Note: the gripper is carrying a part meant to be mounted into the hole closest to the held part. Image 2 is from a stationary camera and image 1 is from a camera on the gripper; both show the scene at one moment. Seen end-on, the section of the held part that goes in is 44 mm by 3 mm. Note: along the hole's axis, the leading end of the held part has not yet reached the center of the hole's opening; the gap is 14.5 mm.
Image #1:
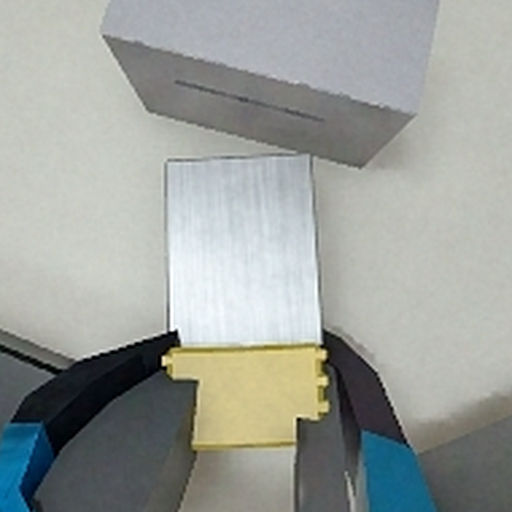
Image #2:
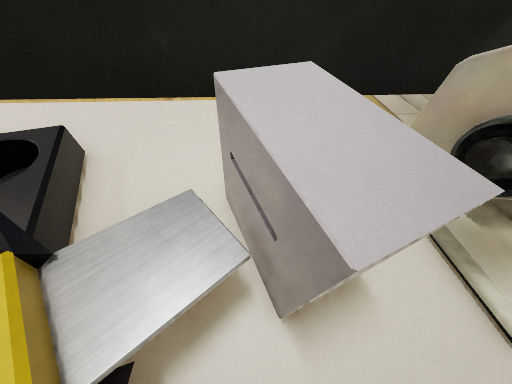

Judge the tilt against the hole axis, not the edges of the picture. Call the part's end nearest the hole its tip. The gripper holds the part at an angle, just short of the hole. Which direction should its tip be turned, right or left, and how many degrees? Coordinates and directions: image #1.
Right, 17 degrees
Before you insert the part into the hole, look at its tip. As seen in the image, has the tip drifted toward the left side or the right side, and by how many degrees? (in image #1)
The left side, 17 degrees
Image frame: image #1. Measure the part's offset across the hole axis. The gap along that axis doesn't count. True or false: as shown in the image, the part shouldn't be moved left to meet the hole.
False
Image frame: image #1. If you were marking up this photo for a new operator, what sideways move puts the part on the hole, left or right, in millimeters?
Left, 1.2 mm
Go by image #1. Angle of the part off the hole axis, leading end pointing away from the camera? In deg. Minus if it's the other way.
8
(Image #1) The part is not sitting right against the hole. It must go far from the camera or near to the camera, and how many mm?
Near to the camera, by 12.5 mm.
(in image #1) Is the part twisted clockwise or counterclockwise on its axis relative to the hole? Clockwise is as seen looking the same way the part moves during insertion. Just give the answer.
Counterclockwise
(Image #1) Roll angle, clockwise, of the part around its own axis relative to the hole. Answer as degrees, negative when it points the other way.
-4
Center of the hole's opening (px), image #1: (249, 101)
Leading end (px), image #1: (238, 157)
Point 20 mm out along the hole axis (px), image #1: (231, 167)
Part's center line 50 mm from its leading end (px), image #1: (244, 325)
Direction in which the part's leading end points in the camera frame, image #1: [-0.04, -0.94, 0.35]
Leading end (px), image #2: (218, 218)
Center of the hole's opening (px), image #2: (249, 190)
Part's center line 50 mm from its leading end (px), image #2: (77, 304)
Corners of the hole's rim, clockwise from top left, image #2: (230, 150), (277, 237), (275, 243), (230, 158)
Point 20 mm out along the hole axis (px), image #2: (200, 206)
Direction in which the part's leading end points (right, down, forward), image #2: [0.73, -0.43, 0.53]
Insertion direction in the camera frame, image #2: [0.91, -0.29, 0.30]
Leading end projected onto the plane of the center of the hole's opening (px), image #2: (249, 208)
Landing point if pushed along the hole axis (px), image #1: (250, 112)
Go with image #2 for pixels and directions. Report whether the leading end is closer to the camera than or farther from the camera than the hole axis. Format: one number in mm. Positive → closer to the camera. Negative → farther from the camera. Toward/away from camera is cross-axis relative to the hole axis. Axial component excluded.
-10.4
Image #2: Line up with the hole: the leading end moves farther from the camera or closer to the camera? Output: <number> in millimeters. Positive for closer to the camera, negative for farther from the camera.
10.4
